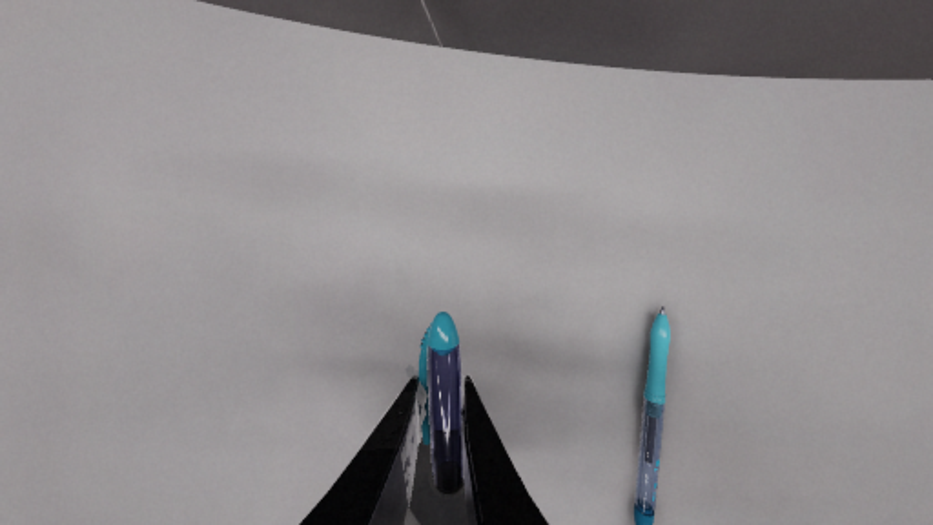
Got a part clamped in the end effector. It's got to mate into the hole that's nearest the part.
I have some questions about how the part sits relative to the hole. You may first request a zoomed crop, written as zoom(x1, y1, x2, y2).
zoom(370, 335, 560, 525)
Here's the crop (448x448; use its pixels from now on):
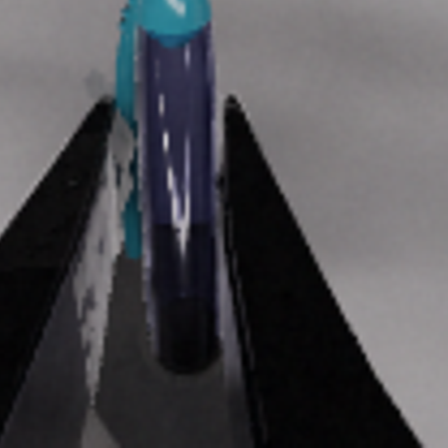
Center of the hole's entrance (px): (187, 333)
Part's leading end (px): (185, 331)
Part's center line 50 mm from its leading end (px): (176, 54)
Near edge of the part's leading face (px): (185, 369)
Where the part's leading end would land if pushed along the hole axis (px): (185, 349)

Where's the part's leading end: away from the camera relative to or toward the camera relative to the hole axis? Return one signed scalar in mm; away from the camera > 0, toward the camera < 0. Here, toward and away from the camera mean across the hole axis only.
-2.5

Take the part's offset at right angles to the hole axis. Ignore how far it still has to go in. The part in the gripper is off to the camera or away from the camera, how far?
To the camera, 2.5 mm.

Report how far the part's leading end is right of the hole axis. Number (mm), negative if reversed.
-0.4

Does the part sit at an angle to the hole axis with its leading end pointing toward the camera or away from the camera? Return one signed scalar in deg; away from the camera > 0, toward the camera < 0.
-4

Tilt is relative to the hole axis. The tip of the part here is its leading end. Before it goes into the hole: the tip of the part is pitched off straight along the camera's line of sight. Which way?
Toward the lens
